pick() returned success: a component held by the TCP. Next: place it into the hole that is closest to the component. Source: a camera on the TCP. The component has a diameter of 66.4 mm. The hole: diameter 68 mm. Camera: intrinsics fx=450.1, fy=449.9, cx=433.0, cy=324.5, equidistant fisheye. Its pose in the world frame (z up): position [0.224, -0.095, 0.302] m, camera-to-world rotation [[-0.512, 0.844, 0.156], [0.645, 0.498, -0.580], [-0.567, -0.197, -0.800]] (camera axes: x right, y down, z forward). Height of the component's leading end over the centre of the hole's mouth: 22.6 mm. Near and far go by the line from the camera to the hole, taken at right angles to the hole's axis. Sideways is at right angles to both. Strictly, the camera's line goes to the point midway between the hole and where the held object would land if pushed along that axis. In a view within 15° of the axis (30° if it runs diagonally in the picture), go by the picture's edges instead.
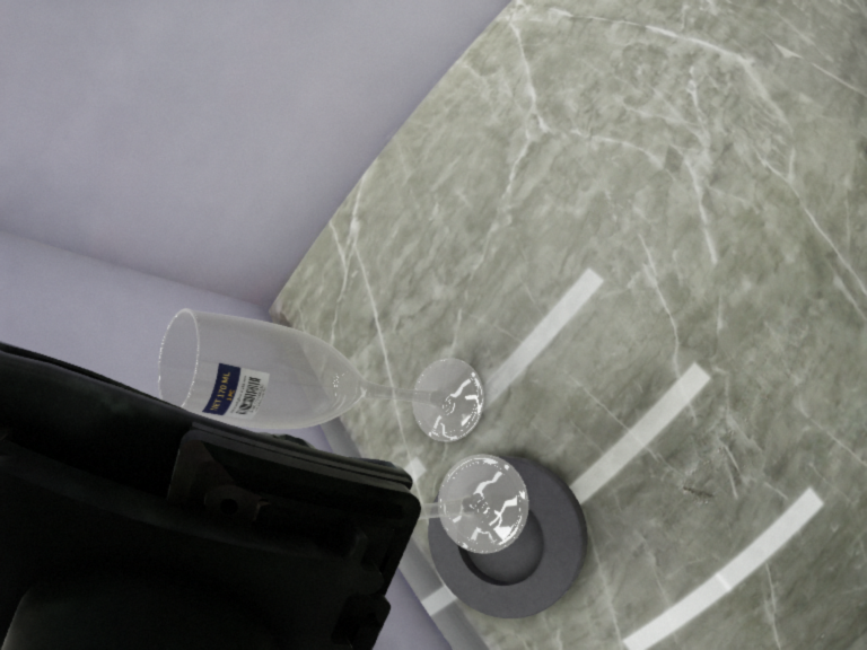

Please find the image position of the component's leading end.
(482, 504)
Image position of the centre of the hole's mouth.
(498, 540)
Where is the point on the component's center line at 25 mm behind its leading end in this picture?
(462, 506)
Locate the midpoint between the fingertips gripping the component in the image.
(244, 498)
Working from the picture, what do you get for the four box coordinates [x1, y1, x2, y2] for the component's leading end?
[439, 454, 529, 553]
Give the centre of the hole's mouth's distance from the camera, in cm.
32.6 cm
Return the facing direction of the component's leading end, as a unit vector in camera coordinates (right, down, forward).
[0.56, 0.27, 0.78]
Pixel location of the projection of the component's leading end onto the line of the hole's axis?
(483, 548)
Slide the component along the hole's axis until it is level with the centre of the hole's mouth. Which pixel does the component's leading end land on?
(497, 499)
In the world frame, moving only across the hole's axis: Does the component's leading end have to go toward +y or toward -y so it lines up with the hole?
+y
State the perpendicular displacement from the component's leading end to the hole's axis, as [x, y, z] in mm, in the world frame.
[23.2, 19.5, 0.0]
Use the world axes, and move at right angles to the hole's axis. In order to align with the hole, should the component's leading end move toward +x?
yes
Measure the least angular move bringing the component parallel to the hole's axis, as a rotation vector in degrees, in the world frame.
[-3, 4, 0]
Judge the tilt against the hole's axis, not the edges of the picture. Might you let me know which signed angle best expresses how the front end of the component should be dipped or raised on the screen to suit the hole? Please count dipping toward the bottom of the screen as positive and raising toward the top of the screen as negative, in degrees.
-4°
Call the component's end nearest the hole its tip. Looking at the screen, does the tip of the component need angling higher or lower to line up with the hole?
Higher
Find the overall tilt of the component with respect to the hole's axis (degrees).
4
